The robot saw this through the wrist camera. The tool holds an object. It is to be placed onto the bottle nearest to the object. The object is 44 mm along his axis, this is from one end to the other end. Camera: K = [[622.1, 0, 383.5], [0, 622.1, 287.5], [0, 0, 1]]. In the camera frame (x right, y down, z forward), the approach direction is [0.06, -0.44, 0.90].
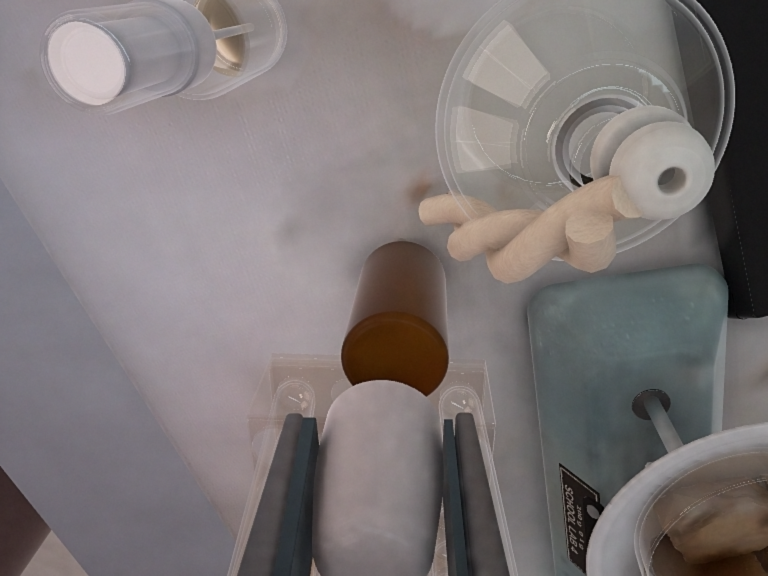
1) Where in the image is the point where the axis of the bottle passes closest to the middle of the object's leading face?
(391, 419)
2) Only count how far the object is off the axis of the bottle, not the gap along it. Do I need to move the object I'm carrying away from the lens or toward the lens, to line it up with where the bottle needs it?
I need to move it toward the lens.
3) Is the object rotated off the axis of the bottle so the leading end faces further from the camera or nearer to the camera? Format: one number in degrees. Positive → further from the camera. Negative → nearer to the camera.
1
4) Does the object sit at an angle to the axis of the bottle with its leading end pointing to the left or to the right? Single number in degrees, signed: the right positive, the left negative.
0
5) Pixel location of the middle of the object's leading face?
(383, 427)
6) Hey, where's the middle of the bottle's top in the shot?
(395, 364)
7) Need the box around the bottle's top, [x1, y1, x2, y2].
[344, 319, 445, 406]
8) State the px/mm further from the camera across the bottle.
2.9
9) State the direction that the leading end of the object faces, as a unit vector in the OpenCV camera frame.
[0.05, -0.42, 0.90]
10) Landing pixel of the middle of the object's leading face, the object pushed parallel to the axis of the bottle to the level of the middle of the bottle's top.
(388, 372)
